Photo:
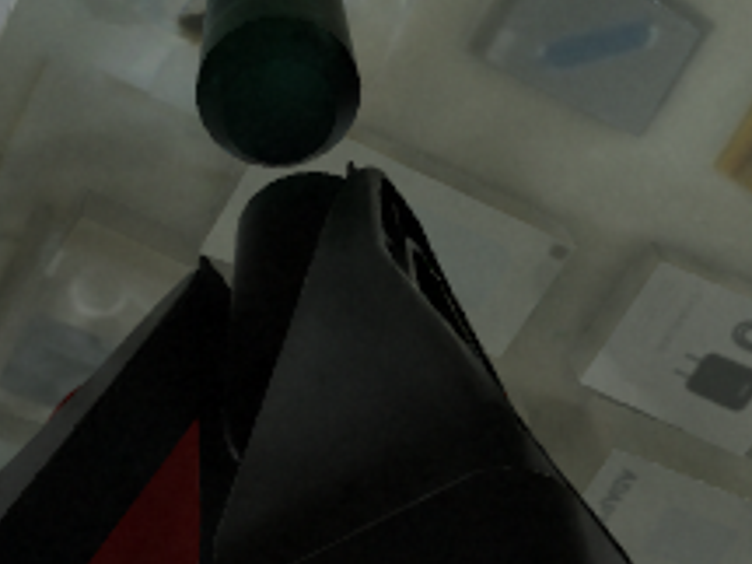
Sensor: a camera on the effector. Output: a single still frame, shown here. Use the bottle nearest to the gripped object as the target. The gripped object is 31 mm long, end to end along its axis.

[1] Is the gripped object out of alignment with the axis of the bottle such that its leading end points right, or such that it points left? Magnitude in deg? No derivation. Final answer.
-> right, 2°
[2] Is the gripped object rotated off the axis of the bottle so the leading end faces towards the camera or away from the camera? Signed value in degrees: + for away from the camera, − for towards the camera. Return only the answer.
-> -3
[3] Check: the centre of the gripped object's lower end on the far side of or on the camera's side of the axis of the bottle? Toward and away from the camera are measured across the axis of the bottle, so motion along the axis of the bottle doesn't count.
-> far side
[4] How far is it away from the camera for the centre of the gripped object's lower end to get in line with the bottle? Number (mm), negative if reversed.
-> -4.0
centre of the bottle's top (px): [279, 112]
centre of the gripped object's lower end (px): [311, 237]
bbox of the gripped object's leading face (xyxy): [235, 171, 386, 300]
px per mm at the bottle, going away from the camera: 5.5
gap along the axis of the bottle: 28.1 mm
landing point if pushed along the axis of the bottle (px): [302, 132]
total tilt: 3°
